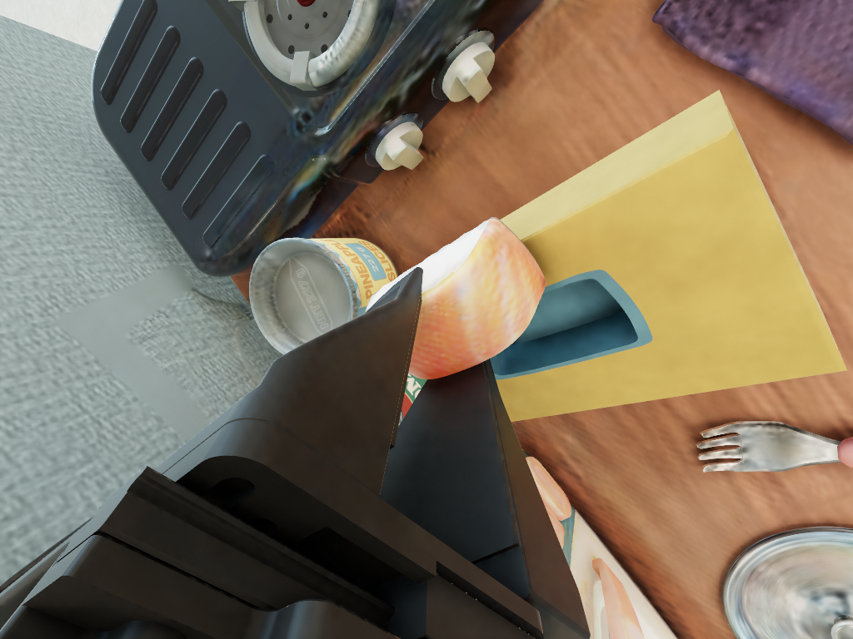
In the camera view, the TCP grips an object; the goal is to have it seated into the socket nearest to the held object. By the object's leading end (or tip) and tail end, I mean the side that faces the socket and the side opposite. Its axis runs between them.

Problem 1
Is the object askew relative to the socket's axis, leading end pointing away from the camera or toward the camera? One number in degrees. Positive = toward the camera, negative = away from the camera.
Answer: -5.3
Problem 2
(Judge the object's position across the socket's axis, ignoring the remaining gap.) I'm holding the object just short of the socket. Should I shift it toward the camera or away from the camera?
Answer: I should shift it away from the camera.
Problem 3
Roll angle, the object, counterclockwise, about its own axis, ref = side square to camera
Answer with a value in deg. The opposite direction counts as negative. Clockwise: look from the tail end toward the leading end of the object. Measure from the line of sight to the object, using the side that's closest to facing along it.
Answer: -34.2
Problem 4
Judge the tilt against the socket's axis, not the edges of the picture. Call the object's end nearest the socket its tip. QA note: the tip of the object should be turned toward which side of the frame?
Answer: Right
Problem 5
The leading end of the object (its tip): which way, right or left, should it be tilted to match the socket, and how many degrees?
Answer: Right, 5.2°
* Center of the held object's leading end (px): x=452, y=287
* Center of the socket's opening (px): x=537, y=335
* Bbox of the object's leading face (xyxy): [369, 209, 552, 343]
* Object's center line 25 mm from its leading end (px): x=434, y=339
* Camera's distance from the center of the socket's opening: 14.8 cm
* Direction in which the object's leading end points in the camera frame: [0.26, -0.65, 0.72]
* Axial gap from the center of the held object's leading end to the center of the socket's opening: 5 mm
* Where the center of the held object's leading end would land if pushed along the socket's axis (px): x=457, y=278
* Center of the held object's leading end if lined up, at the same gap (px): x=535, y=346
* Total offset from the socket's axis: 35 mm
